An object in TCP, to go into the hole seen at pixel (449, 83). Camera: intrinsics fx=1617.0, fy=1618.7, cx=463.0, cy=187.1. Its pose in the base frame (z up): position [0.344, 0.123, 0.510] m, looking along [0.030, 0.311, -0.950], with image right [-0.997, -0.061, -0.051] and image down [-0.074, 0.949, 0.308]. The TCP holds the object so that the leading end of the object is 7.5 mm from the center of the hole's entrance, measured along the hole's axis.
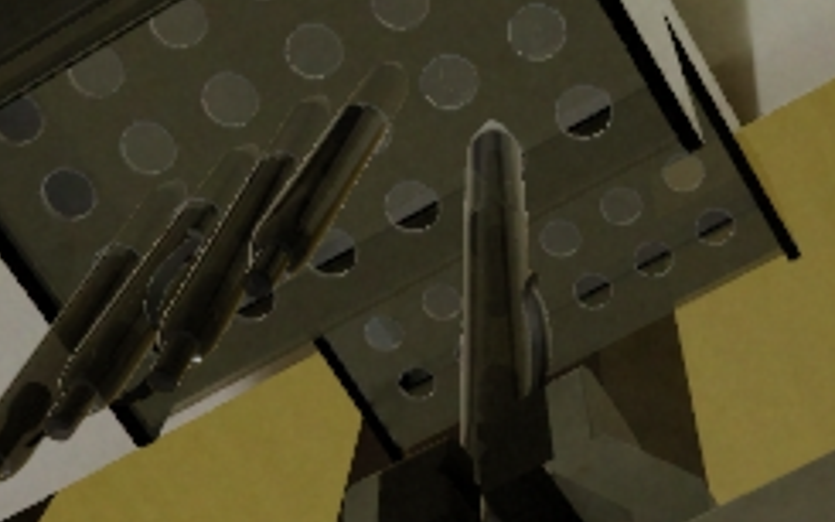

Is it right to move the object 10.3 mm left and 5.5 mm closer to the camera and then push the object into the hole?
No. Swing the object's rear end 3° left and 3° closer to the camera, pivoting on its leading end. Then make that move, and push it straight in.
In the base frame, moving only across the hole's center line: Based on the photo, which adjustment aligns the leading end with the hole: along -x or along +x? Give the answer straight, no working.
+x
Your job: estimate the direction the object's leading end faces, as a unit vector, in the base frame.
[0.05, -0.05, -1.00]
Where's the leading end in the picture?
(493, 128)
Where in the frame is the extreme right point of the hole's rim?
(476, 87)
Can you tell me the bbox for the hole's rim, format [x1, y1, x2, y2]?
[422, 56, 475, 109]
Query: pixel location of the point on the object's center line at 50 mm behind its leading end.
(495, 223)
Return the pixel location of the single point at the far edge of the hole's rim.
(444, 109)
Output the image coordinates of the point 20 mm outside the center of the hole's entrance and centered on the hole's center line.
(442, 109)
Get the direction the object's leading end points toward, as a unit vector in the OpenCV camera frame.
[0.01, -0.36, 0.93]
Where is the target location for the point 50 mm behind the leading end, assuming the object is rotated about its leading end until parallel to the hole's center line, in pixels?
(483, 208)
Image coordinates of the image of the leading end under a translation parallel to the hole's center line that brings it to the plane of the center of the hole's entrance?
(494, 118)
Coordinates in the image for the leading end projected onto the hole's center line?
(446, 92)
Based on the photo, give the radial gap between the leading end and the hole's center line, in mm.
11.7 mm
